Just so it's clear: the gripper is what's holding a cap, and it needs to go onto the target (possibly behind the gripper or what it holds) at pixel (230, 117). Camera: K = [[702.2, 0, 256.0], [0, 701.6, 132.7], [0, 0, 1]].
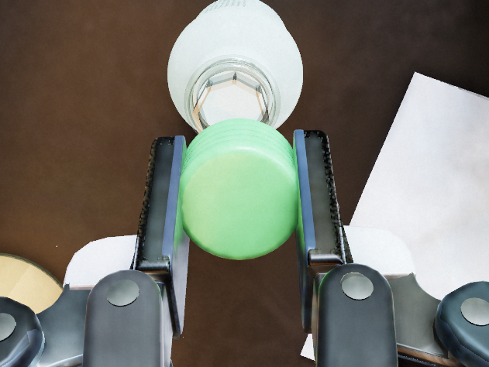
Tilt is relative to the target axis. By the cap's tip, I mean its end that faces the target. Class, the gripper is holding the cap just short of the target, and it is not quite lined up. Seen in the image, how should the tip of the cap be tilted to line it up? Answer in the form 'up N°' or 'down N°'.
down 6°

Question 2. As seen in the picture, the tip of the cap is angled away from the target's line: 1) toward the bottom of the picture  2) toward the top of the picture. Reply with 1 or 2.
2

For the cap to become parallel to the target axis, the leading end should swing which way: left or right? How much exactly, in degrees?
0 degrees

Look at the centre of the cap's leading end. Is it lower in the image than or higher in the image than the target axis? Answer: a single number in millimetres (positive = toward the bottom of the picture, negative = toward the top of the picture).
4.6

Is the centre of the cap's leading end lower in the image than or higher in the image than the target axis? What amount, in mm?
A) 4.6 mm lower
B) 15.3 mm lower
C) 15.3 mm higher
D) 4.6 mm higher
A

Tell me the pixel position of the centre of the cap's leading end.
(240, 171)

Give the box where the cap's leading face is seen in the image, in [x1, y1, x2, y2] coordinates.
[181, 116, 298, 223]

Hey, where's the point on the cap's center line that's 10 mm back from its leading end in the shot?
(239, 190)

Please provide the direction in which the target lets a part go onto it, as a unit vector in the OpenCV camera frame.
[-0.01, -0.24, 0.97]

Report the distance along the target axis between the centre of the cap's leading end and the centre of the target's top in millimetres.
Hard to tell from nearly end-on: roughly 27 to 47 mm. A look from the side would settle it.

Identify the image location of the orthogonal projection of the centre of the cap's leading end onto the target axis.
(226, 151)

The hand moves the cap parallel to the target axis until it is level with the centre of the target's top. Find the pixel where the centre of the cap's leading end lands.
(241, 134)

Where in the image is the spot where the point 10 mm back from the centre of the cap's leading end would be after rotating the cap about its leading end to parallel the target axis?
(239, 185)
